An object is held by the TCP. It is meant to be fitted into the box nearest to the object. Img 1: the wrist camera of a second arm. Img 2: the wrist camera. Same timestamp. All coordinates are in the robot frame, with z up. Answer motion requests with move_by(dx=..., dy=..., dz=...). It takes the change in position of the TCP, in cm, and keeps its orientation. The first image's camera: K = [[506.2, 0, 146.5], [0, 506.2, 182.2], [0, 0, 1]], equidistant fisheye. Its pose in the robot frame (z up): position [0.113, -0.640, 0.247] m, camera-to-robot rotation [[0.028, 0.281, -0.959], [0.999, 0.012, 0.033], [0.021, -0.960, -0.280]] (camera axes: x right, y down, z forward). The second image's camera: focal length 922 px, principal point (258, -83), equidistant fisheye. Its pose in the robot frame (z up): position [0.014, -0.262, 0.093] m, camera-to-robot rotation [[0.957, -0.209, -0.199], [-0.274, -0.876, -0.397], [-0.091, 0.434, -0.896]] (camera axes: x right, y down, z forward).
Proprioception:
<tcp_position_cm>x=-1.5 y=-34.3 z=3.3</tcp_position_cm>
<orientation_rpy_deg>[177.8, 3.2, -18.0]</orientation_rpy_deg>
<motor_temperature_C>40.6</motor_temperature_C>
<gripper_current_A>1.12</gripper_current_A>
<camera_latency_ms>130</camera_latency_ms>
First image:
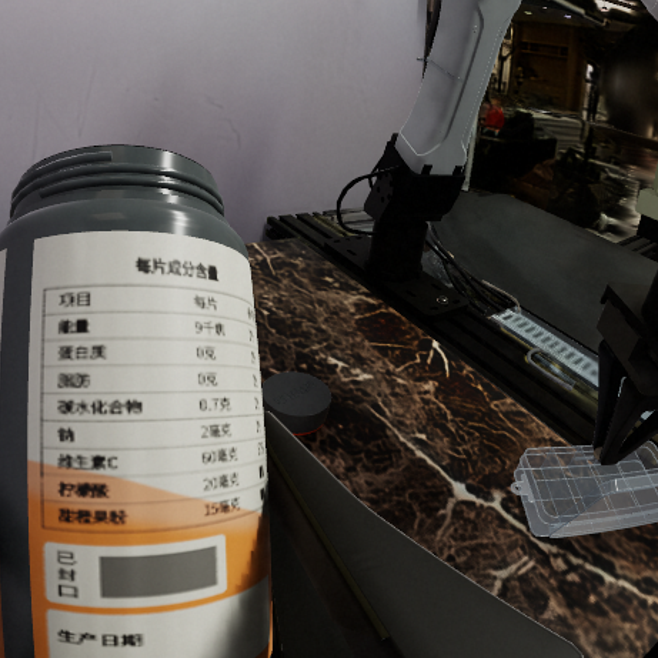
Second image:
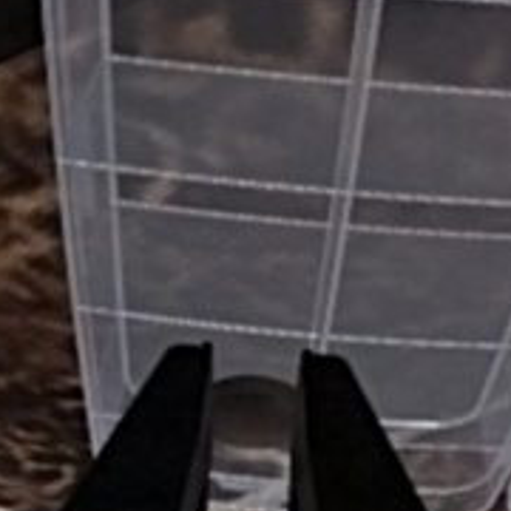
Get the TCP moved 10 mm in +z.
move_by(dx=0.0, dy=0.0, dz=1.0)
